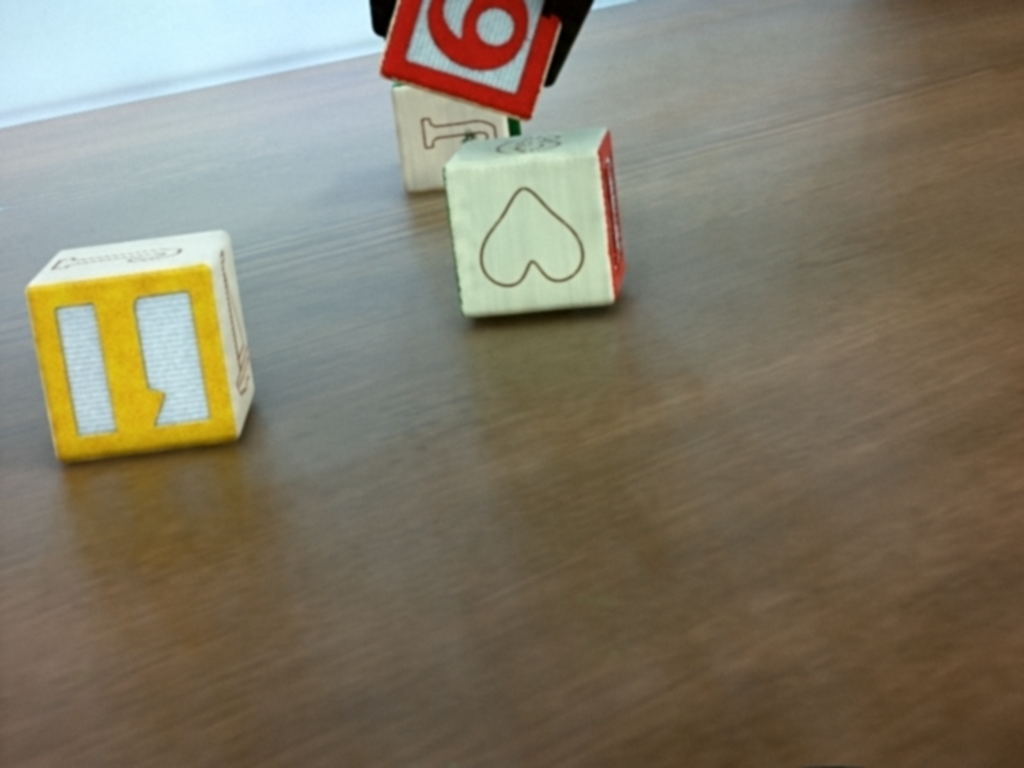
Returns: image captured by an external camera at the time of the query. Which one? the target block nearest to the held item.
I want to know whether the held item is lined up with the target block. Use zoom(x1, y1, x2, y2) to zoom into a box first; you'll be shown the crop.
zoom(180, 0, 680, 500)
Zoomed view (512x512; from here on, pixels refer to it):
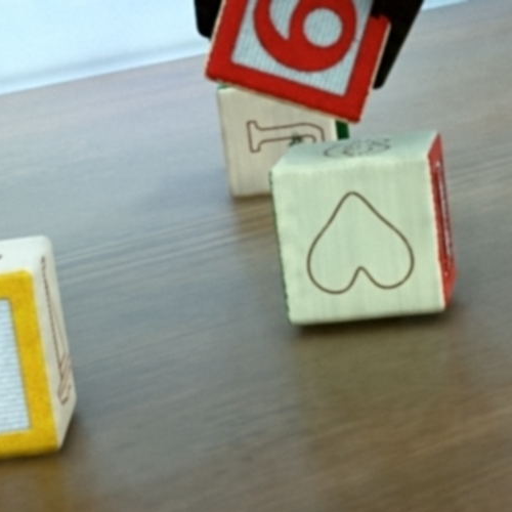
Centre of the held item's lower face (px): (277, 101)
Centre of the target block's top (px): (356, 148)
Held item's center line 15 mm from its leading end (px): (300, 24)
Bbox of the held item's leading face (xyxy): [200, 77, 360, 127]
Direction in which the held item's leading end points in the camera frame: [-0.29, 0.95, 0.12]
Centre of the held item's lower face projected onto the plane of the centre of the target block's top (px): (285, 158)
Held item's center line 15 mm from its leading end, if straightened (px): (267, 21)
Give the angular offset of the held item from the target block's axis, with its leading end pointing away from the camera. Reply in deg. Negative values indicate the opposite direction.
-7
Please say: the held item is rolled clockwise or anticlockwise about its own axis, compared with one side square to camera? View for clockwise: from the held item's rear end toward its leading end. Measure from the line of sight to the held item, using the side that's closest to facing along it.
Anticlockwise
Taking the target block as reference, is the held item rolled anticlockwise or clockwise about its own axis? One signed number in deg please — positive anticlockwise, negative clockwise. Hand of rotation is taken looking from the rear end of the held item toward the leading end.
10
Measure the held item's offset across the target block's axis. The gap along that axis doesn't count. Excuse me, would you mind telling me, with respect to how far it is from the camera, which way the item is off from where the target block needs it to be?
Too near the camera
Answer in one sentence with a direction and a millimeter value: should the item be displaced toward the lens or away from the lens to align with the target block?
It should be displaced 2.1 mm away from the lens.
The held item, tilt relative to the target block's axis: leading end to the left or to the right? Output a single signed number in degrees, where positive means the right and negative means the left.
-24
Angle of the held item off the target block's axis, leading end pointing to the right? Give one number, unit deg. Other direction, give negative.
-24
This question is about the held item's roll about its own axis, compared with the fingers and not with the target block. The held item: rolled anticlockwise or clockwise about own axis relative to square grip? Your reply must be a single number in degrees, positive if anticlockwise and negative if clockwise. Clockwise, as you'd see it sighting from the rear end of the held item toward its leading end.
9
